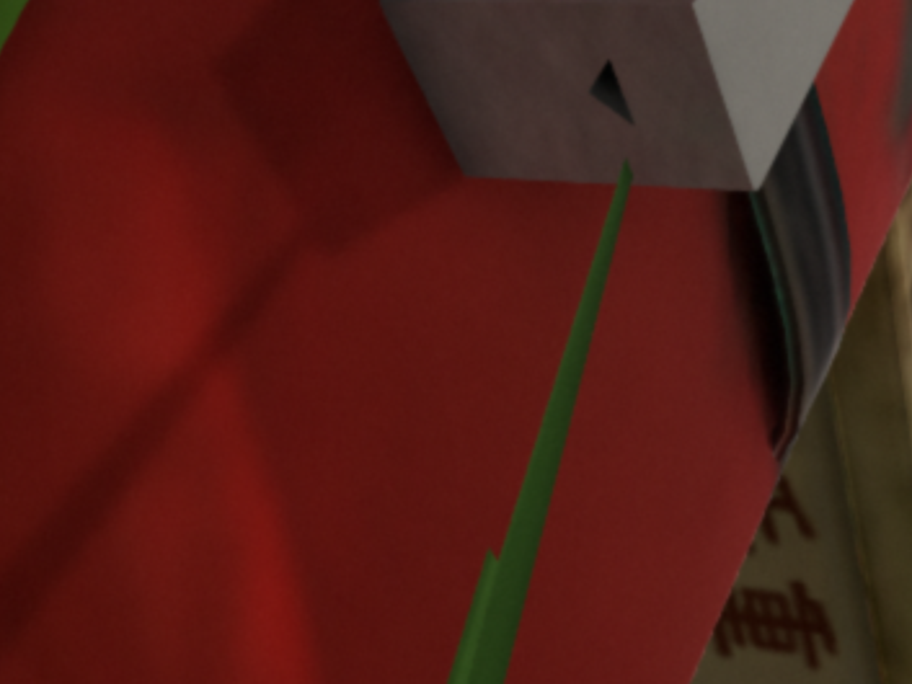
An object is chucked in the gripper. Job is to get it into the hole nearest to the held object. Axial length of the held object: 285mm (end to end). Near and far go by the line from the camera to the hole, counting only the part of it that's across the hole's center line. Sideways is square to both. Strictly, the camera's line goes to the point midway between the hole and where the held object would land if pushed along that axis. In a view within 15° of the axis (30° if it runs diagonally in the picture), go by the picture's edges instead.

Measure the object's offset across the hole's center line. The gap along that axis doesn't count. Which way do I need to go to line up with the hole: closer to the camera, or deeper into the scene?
Closer to the camera.

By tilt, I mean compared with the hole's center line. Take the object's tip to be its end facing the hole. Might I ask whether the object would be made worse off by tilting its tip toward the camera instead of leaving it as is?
No

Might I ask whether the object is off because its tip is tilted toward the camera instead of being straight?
No

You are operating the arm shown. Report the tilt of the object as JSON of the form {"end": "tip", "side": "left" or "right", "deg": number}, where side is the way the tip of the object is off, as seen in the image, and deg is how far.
{"end": "tip", "side": "left", "deg": 9}

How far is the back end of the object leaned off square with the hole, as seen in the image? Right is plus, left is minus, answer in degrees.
9°

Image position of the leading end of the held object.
(626, 166)

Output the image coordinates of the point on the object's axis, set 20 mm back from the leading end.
(573, 350)

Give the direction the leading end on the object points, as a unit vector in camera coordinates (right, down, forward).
[0.12, -0.78, 0.61]

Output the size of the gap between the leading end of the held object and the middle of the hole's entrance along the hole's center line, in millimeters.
3.5

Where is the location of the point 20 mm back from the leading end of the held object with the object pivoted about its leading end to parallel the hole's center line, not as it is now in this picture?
(522, 351)

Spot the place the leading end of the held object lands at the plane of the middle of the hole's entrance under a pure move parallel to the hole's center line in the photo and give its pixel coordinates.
(643, 136)
